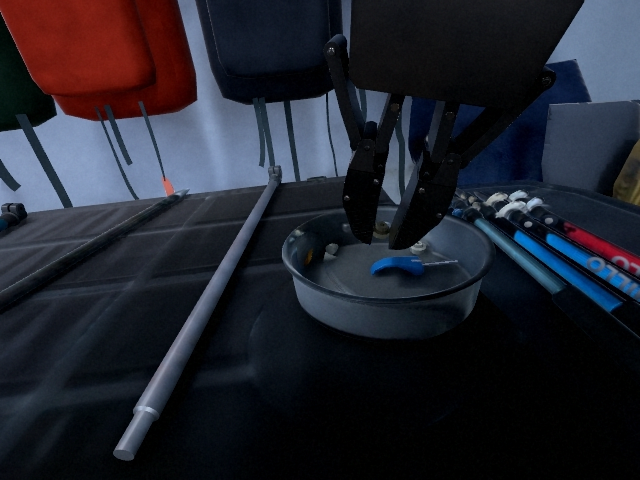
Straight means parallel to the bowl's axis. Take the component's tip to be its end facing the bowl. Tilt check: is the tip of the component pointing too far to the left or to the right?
left
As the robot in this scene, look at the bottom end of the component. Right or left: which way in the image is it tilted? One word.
left
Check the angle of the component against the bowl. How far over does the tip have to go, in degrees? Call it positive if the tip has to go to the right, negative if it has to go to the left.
+12.3°
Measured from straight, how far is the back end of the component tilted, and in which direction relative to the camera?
15.1°, toward the camera
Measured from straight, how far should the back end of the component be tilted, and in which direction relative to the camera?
15.1°, away from the camera
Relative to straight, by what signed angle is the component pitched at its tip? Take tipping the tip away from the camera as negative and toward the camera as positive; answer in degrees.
-15.1°
